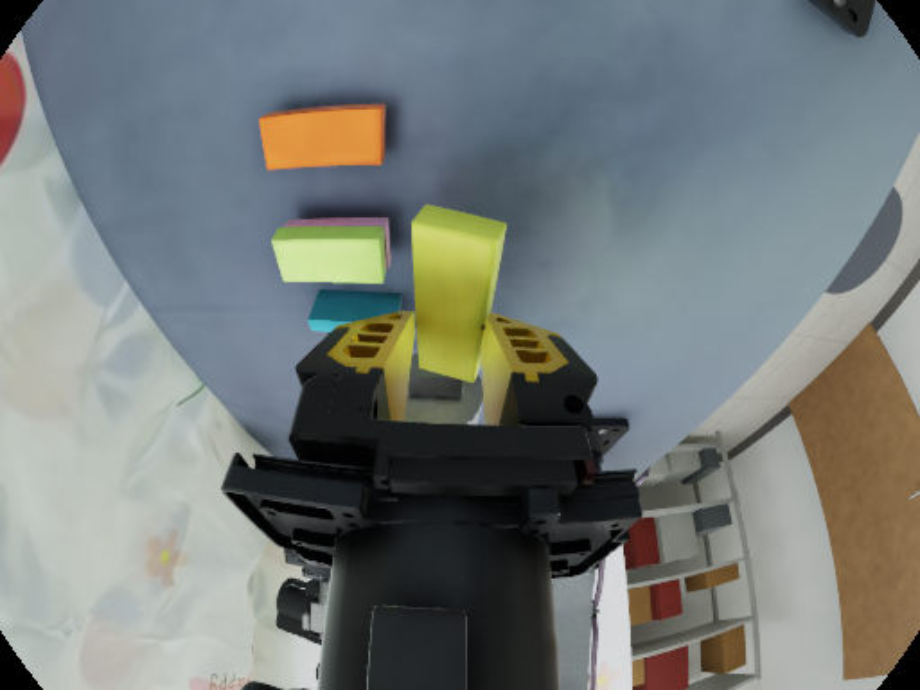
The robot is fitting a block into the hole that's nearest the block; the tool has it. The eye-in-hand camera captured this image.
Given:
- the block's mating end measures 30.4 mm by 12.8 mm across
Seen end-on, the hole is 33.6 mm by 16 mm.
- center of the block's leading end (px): (449, 367)
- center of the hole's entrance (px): (434, 388)
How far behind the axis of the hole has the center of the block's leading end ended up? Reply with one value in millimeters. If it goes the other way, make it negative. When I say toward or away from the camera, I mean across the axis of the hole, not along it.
0
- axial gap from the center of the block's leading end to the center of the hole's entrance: 22 mm
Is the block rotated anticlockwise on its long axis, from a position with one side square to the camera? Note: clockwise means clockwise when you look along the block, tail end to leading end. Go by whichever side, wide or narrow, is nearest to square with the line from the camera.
no
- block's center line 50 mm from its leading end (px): (453, 305)
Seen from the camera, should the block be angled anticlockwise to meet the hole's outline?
Yes
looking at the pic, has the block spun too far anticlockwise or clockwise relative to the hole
clockwise
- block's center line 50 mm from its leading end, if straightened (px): (455, 299)
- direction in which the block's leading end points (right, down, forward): [-0.06, 0.57, 0.82]
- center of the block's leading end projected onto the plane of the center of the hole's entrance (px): (448, 389)
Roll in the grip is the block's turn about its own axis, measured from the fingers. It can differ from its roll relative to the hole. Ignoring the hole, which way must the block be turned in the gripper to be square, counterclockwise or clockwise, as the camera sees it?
It must be turned counterclockwise in the gripper.
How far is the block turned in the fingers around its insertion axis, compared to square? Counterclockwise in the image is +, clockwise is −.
-17°
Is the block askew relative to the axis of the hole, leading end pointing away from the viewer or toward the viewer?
away
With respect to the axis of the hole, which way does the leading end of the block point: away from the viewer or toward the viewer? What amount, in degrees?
away, 4 degrees
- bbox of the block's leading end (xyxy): [419, 351, 480, 382]
